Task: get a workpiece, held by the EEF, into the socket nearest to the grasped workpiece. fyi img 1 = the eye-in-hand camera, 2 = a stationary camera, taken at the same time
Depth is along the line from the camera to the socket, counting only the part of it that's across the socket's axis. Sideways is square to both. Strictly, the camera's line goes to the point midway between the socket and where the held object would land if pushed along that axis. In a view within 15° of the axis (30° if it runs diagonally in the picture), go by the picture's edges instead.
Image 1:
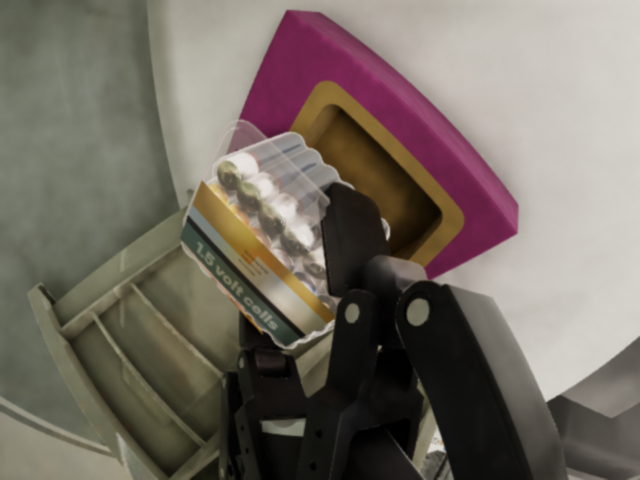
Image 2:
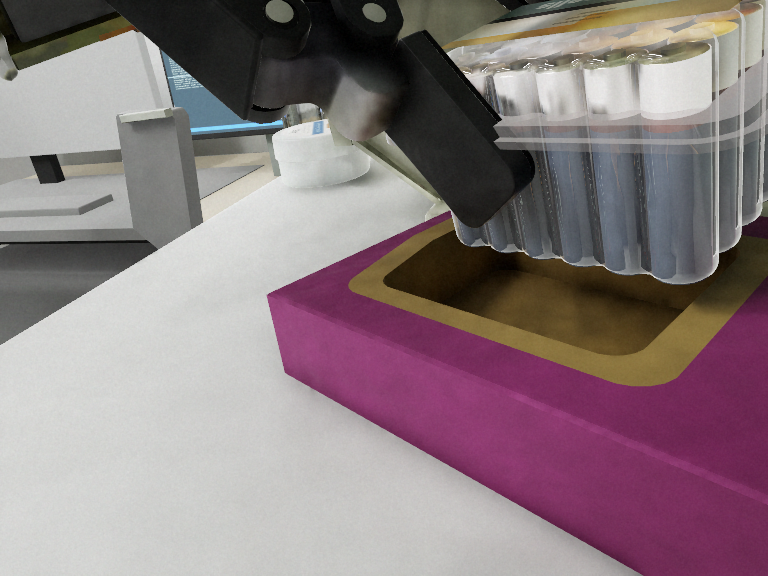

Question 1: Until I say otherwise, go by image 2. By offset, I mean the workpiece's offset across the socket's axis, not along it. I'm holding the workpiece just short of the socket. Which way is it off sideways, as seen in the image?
Right.

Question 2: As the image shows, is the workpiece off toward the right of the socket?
Yes

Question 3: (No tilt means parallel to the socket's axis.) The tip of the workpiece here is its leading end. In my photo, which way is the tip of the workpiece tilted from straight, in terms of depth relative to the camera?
Away from the camera

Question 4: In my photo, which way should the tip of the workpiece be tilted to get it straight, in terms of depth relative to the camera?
Toward the camera

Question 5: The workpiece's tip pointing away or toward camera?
away

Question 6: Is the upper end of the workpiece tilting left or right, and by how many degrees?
Left, 7.2 degrees

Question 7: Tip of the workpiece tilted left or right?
Right

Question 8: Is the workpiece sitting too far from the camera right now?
Yes

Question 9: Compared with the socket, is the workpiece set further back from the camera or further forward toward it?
Further back

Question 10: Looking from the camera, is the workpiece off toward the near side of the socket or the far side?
Far side
